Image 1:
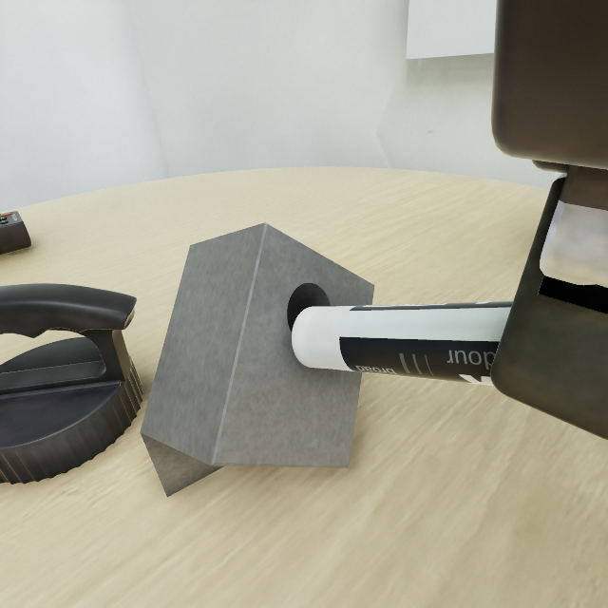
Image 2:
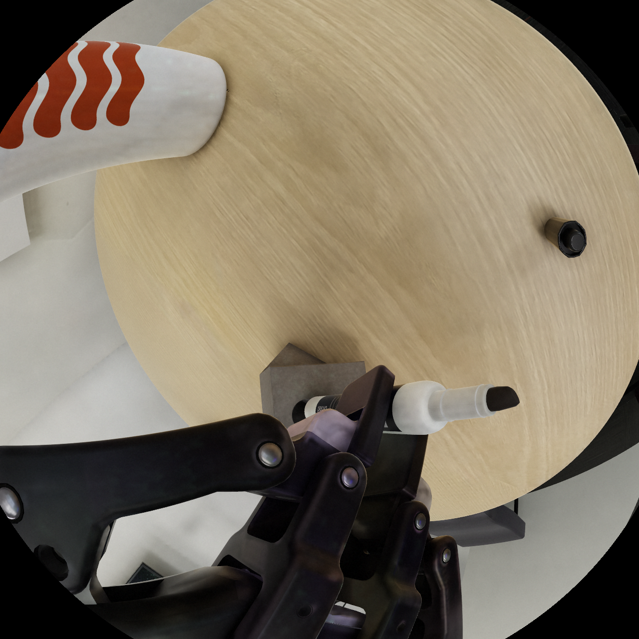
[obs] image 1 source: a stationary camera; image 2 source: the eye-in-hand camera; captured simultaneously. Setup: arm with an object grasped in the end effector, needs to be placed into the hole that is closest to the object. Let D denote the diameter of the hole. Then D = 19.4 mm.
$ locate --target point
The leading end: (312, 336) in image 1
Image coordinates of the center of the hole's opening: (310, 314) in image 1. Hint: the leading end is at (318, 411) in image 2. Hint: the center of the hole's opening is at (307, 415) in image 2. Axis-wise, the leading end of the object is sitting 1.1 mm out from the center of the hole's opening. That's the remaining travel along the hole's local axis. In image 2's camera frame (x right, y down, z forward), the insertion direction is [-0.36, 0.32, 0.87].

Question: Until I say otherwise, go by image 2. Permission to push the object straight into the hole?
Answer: Not yet. Shift the object 3 mm down in the image and 6 mm toward the camera. Then push it straight in.
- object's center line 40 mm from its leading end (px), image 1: (439, 341)
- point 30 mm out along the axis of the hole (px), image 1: (396, 311)
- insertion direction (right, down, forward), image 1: [-0.70, 0.04, 0.71]
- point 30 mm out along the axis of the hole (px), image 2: (328, 416)
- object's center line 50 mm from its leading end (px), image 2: (362, 411)
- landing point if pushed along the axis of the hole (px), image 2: (318, 411)
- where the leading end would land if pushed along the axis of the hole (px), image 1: (310, 336)
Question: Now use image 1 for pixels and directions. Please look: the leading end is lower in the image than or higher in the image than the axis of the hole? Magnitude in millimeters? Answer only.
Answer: lower, 7 mm
